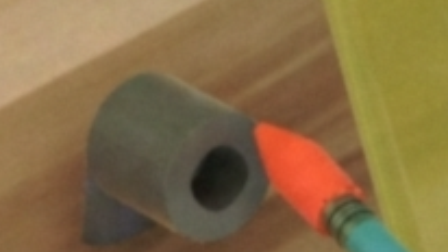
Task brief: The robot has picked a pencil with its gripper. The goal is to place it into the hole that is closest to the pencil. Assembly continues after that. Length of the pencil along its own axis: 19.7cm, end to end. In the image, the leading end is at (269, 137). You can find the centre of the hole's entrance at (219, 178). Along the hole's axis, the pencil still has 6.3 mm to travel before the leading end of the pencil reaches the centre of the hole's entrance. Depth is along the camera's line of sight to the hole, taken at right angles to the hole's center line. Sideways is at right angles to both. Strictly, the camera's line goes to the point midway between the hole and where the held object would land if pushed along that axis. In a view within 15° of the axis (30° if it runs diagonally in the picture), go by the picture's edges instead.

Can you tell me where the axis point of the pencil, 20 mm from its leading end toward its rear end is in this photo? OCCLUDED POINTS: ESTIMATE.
(330, 202)
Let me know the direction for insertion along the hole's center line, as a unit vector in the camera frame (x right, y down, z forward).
[-0.55, -0.32, 0.77]
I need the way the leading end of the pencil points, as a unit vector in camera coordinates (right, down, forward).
[-0.45, -0.53, 0.72]
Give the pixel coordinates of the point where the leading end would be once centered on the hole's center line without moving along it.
(242, 190)
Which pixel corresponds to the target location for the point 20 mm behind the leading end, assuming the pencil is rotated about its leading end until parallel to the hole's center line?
(344, 177)
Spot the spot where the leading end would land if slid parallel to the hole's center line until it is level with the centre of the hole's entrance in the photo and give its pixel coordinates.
(246, 125)
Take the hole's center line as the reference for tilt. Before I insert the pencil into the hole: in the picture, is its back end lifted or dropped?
Dropped
